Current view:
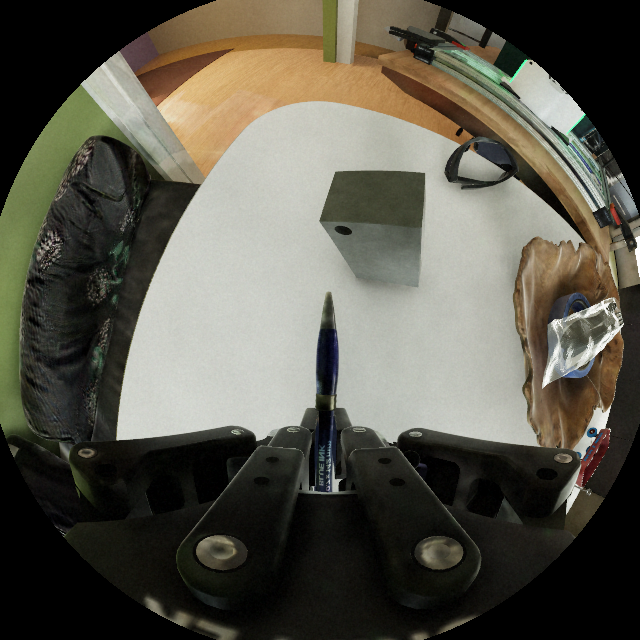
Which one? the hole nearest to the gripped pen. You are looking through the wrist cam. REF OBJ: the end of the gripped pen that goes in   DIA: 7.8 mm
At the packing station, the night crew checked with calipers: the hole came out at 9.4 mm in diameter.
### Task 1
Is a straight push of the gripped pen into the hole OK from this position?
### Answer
Not yet. Swing the gripped pen's rear end 13° left, pivoting on its leading end. Move the gripped pen 0.0008 m left and 0.0059 m toward the camera. Then push it straight in.
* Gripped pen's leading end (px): (328, 291)
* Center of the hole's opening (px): (343, 230)
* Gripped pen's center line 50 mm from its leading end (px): (326, 390)
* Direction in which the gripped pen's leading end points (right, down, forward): [0.02, -0.99, 0.11]
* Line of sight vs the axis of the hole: 61°
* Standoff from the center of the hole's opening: 0.0330 m
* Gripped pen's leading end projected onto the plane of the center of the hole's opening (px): (343, 235)
